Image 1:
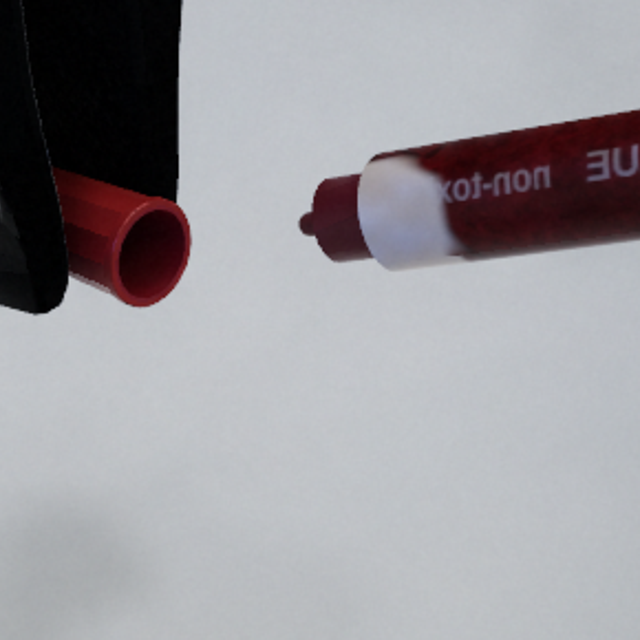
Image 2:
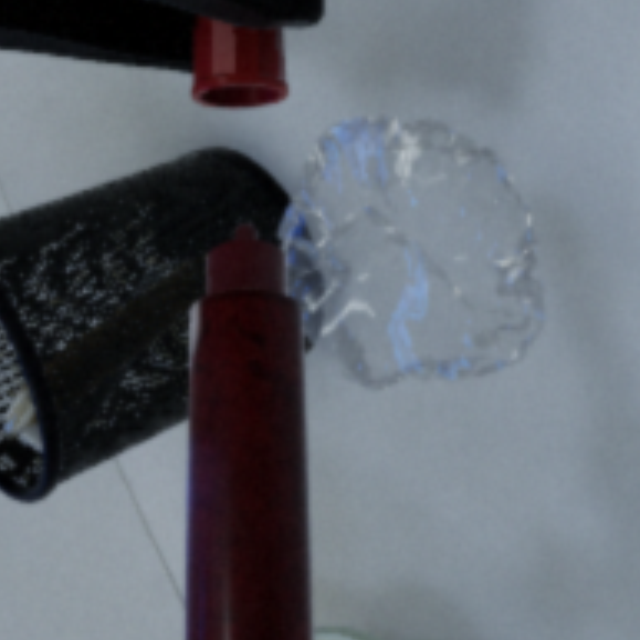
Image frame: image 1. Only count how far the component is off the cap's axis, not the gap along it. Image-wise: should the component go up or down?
Down

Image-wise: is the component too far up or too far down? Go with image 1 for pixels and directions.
Too far up

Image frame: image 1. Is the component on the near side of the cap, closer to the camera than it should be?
No

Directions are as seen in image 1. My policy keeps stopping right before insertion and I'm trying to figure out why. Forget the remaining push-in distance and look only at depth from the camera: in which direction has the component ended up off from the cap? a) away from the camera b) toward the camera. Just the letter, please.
a

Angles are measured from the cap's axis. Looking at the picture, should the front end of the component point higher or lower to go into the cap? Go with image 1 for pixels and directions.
higher
